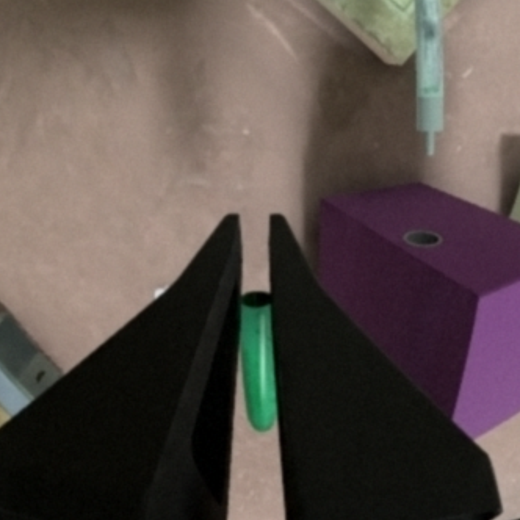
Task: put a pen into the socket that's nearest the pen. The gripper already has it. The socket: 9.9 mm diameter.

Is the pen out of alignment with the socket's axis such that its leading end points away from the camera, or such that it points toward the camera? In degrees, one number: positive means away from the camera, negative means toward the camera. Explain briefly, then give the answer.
If it were straight, the pen would be seen about 77° from end-on
It's seen about 83° from end-on
Its rear end leans 83 - 77 = 6° away from the camera, so its leading end points toward the camera
So: -6

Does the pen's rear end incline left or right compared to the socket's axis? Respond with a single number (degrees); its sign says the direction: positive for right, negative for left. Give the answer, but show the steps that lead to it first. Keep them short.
Leading end at (429, 155)
30 mm back along its center line: (429, 48)
If it were straight, that would be at (433, 48)
The difference has a component of 4.3 px left
At about 3.56 px/mm, that's 4.3 / 3.56 = 1.2 mm
Its rear end leans asin(1.2 / 30) = 2° that way, so its leading end points right
So: -2
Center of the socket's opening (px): (422, 238)
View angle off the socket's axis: 67°
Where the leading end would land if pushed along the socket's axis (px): (423, 238)
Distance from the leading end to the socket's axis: 0.2 mm
